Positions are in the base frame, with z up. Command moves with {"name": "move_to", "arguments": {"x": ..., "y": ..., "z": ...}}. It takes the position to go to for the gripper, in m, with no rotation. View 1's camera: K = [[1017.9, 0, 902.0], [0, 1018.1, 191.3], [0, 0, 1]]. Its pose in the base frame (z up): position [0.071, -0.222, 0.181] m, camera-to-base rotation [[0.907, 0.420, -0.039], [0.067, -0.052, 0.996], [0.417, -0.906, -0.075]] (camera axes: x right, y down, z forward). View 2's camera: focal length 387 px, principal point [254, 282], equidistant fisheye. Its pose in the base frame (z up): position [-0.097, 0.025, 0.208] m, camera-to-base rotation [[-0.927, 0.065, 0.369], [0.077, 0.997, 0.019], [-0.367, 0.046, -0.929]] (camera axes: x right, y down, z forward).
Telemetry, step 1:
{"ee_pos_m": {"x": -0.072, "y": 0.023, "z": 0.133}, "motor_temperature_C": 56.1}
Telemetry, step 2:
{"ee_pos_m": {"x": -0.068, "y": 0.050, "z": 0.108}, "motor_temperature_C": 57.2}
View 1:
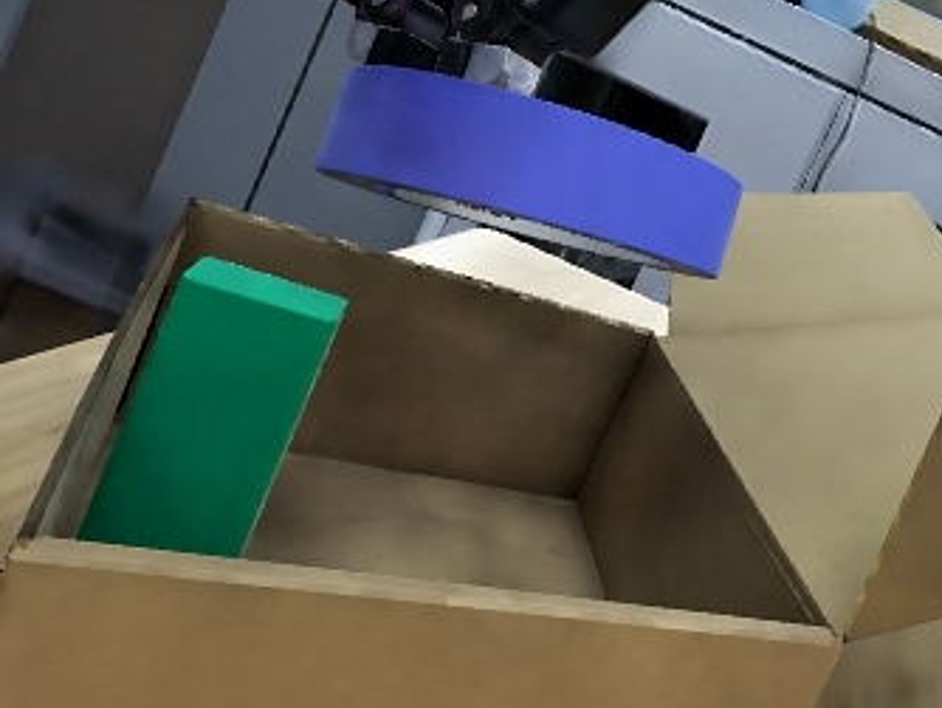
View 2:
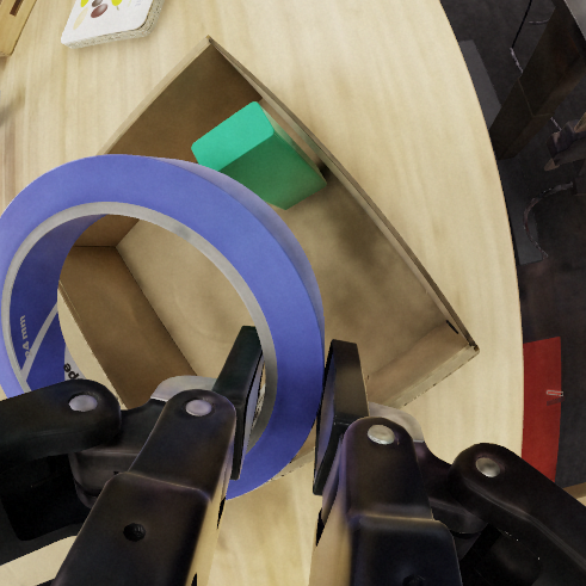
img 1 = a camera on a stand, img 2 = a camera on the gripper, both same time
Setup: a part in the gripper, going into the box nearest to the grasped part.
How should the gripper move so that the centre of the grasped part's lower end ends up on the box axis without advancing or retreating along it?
{"name": "move_to", "arguments": {"x": -0.060, "y": 0.037, "z": 0.108}}
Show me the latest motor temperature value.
57.2 C
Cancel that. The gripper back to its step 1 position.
{"name": "move_to", "arguments": {"x": -0.072, "y": 0.023, "z": 0.133}}
